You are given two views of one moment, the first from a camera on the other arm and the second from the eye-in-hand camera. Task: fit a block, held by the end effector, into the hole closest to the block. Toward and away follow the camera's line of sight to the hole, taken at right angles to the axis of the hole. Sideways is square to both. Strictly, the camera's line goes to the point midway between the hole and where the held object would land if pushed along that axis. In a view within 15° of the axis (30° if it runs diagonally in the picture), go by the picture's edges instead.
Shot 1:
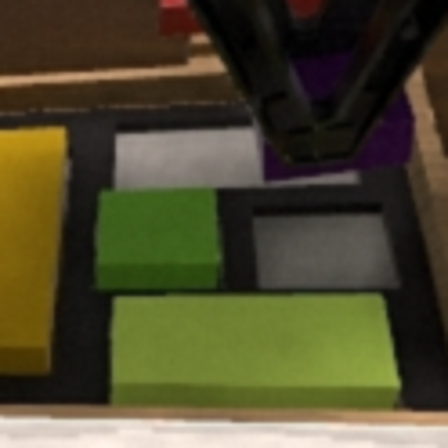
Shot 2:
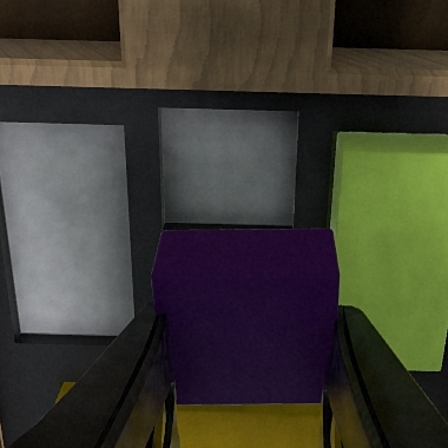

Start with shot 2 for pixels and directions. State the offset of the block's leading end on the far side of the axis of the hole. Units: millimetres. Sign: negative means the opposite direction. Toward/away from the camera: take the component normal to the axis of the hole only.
4
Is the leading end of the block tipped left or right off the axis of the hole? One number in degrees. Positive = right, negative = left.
-1
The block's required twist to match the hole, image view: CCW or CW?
CW
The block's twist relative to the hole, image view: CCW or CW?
CCW
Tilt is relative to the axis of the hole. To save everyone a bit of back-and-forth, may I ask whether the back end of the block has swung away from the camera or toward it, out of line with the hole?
Away
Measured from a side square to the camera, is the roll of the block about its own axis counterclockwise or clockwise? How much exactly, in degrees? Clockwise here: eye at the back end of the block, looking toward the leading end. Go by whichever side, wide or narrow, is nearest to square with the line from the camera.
Counterclockwise, 3 deg
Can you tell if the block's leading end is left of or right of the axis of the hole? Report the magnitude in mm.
Right, 6 mm
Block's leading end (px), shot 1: (325, 134)
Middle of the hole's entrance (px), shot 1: (322, 244)
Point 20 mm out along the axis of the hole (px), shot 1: (336, 175)
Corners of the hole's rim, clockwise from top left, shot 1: (251, 205), (384, 201), (401, 287), (258, 289)
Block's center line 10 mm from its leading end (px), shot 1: (327, 93)
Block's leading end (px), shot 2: (249, 293)
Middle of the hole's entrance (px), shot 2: (228, 173)
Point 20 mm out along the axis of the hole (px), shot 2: (221, 220)
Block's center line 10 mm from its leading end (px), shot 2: (247, 339)
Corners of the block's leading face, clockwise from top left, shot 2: (161, 227), (333, 226), (327, 351), (174, 352)
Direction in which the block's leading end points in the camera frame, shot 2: [0.00, -0.44, 0.90]
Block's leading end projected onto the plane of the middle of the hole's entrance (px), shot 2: (254, 193)
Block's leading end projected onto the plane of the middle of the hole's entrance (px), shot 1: (302, 261)
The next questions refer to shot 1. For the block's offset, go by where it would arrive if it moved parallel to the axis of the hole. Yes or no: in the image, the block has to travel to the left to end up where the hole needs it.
No
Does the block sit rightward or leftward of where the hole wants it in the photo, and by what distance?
Leftward, 4 mm
